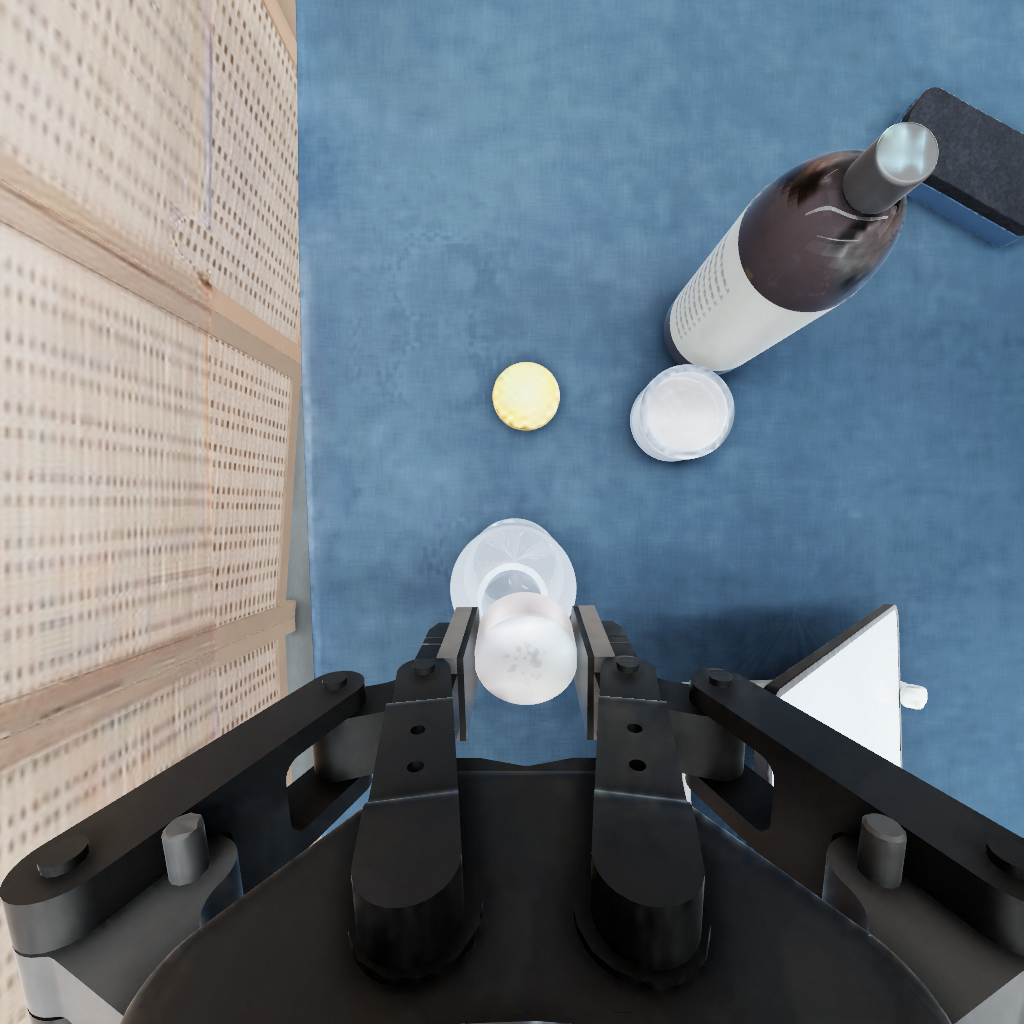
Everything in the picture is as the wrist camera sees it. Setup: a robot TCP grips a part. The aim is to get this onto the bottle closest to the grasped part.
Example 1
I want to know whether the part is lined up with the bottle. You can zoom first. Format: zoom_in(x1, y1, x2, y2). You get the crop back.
zoom_in(420, 550, 600, 730)
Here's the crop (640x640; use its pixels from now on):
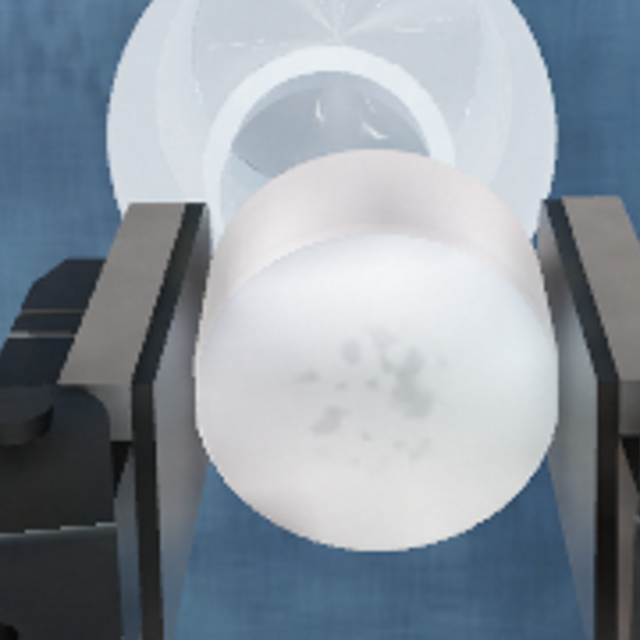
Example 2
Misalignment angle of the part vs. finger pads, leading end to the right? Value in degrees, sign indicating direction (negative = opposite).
0
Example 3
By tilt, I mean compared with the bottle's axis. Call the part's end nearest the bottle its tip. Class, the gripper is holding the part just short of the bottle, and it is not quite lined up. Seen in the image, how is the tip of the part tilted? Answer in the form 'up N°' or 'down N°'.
up 15°
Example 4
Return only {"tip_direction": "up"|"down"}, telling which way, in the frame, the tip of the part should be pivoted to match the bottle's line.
{"tip_direction": "down"}
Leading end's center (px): (374, 303)
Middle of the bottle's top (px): (329, 172)
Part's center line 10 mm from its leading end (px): (375, 365)
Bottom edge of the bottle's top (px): (329, 299)
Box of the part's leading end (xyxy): [205, 148, 543, 449]
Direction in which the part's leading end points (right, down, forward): [0.01, -0.28, 0.96]
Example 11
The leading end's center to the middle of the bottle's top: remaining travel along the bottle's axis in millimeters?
Unclear from nearly end-on: probably 41 to 64 mm. A look from the side would settle it.
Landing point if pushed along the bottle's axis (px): (367, 172)
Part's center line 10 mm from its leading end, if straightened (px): (376, 335)
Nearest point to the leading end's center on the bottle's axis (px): (321, 304)
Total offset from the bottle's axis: 4.6 mm
